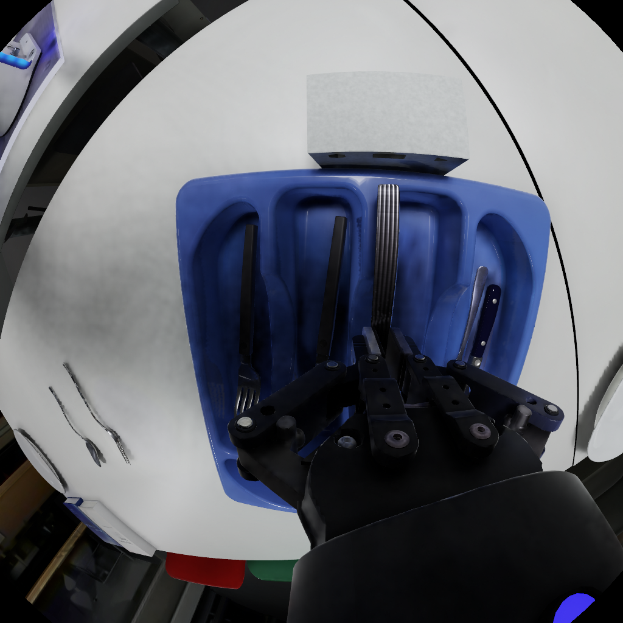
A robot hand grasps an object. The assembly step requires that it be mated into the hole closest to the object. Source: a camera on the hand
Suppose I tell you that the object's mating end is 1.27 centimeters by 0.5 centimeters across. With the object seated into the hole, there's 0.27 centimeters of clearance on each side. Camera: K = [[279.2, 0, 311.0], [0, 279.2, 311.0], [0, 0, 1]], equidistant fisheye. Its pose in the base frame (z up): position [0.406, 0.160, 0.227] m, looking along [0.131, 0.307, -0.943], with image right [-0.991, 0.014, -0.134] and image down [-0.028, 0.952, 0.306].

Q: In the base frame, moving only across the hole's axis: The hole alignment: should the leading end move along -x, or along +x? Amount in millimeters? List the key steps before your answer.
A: Move right ≈ 0.5 mm, along [-0.99, 0.00, 0.14]
Move farther from the camera ≈ 2.0 mm, along [-0.14, 0.00, -0.99]
x: 0.5 × -0.99 + 2.0 × -0.14 = -0.8 mm
So: -x, 0.8 mm

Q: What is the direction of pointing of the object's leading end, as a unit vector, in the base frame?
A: [-0.02, -1.00, 0.02]

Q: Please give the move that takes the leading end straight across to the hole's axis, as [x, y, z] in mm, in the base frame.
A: [-0.7, 0.0, -1.9]

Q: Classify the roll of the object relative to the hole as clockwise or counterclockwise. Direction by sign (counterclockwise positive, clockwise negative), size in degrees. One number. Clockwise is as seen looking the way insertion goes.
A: 11

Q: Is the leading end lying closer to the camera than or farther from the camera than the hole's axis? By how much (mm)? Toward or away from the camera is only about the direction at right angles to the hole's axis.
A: Unclear from this view: probably between 4.0 mm closer and 6.0 mm farther. I'd look again from closer, or from another side.

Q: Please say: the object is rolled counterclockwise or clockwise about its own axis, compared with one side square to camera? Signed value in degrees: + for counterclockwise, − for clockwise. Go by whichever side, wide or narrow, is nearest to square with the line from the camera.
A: 8

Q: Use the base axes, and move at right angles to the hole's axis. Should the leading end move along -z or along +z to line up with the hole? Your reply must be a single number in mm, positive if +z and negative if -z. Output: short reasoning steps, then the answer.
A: Move right ≈ 0.5 mm, along [-0.99, 0.00, 0.14]
Move farther from the camera ≈ 2.0 mm, along [-0.14, 0.00, -0.99]
z: 0.5 × 0.14 + 2.0 × -0.99 = -1.9 mm
So: -1.9

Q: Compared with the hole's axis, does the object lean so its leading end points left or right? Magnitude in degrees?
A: right, 1°

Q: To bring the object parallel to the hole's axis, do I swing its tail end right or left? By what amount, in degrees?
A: right, 1°

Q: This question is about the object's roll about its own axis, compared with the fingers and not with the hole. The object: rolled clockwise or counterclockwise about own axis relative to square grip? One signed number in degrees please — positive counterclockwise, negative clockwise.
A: 20

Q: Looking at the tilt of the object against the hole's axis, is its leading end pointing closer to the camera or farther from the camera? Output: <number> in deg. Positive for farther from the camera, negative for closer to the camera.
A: -1

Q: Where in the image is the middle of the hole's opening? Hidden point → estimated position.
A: (389,156)

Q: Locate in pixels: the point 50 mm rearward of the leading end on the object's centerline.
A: (385,274)

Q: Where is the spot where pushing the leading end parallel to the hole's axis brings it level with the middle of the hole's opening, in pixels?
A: (388,155)
